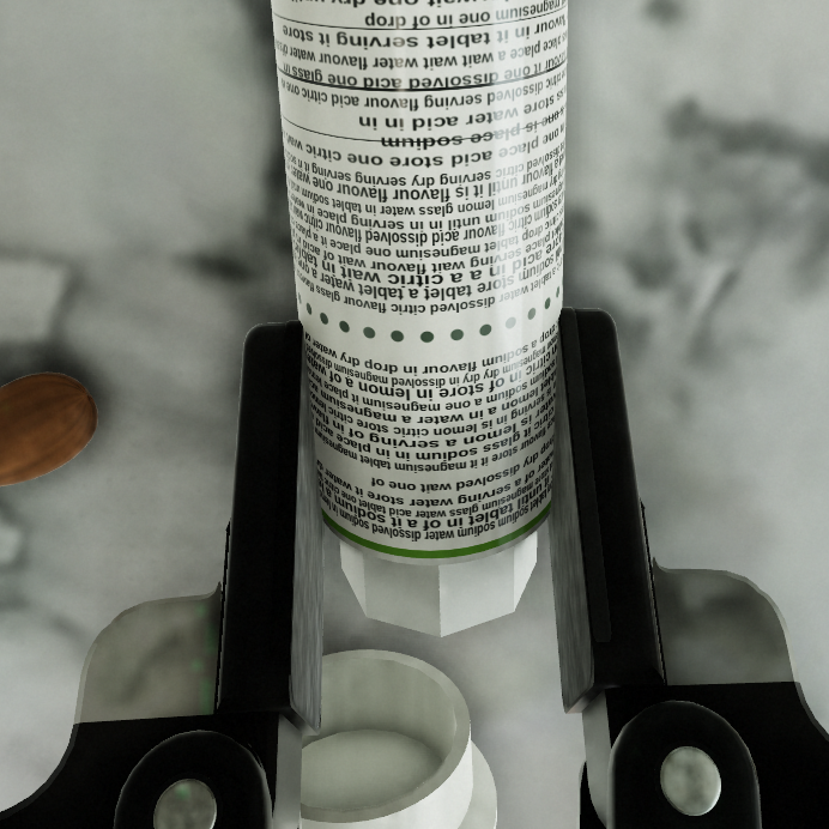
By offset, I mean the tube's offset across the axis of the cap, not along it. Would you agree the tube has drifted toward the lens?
No

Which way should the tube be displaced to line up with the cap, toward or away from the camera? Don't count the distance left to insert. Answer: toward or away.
toward

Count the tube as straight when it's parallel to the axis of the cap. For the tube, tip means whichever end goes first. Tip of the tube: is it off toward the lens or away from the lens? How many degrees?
Away from the lens, 7°

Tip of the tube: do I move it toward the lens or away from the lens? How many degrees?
Toward the lens, 7°

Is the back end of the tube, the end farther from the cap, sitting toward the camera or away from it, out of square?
Toward the camera

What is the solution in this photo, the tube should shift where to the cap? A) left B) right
A

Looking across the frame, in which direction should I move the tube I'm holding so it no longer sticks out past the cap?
To the left.
